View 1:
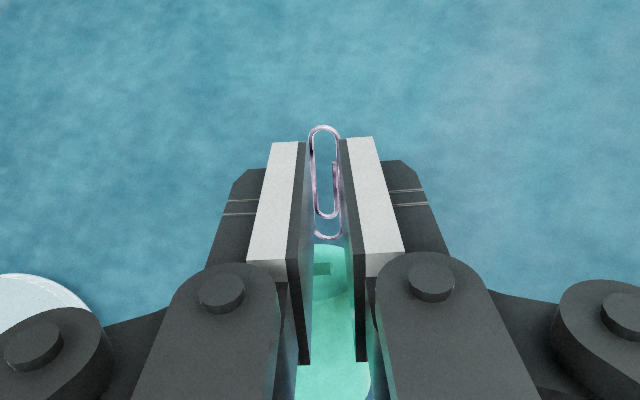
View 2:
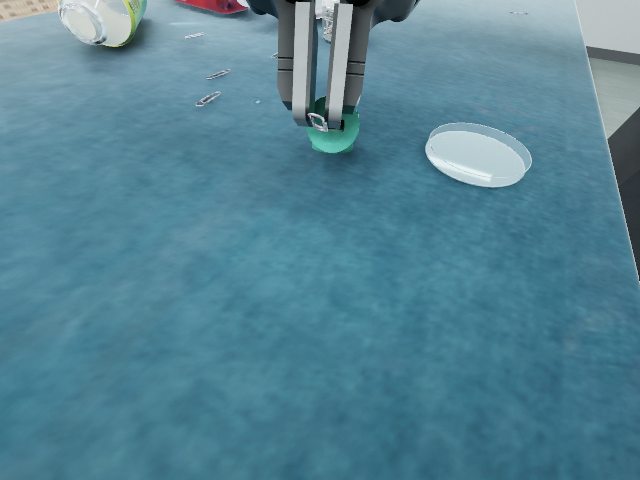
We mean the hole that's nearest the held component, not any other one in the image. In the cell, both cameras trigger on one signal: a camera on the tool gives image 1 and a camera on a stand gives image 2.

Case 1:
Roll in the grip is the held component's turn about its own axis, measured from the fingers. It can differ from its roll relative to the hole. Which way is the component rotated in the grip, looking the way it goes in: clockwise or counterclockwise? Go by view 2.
clockwise
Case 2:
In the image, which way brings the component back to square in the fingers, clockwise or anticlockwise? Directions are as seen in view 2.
anticlockwise
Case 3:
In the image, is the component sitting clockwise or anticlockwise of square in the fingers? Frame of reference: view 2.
clockwise
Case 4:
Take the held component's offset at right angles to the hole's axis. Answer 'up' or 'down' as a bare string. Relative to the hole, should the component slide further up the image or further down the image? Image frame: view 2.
up
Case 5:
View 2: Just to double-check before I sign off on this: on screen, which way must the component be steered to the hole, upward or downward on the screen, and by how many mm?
Upward, 1.8 mm
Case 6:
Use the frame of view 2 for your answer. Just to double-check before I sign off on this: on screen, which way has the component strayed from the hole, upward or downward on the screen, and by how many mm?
Downward, 1.8 mm
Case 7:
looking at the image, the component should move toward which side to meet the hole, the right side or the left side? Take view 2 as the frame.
the right side
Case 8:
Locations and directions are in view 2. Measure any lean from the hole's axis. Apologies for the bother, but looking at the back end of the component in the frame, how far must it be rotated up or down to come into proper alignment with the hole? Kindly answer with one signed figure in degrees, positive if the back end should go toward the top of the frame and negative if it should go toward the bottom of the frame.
-13°
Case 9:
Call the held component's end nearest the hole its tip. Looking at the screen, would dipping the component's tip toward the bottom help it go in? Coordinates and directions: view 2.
No
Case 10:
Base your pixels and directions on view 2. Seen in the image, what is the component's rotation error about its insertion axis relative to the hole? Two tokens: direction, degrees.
clockwise 13
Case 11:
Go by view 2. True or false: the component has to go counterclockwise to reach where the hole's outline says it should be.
True.
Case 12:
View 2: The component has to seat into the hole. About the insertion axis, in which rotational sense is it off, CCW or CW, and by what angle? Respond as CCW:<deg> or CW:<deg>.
CW:13
